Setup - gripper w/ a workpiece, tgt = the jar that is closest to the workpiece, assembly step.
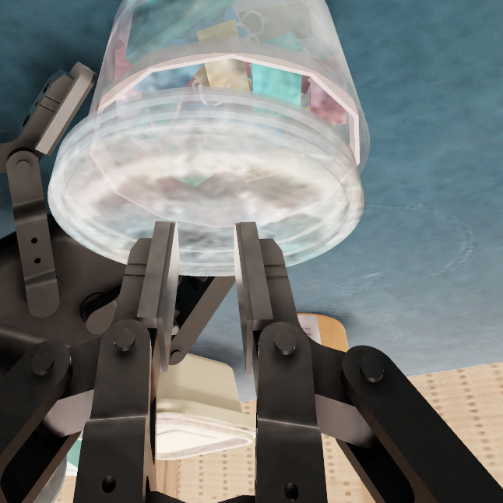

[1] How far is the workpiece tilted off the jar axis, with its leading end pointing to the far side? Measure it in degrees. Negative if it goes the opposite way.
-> -3.9
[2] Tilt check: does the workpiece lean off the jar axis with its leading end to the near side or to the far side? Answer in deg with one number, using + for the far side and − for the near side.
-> -3.9
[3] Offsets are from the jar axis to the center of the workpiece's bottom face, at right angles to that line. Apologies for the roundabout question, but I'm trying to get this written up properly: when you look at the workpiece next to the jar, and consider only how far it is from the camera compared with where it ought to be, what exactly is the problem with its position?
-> It's too far from the camera
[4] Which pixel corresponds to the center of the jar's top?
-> [225, 157]
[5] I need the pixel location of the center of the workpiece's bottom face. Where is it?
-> [204, 185]
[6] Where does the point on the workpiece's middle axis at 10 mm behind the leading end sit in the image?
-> [203, 212]
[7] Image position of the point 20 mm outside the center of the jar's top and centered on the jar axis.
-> [226, 208]
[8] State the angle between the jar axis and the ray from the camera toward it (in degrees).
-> 52.3 deg
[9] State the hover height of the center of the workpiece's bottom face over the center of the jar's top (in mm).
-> 6.9 mm
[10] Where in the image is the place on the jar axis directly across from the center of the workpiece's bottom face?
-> [225, 173]
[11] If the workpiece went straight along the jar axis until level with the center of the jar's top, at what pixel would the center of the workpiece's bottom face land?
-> [204, 169]
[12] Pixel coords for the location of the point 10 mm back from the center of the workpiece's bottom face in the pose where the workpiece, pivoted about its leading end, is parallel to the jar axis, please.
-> [203, 211]
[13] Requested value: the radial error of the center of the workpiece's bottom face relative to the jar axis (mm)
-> 10.2 mm
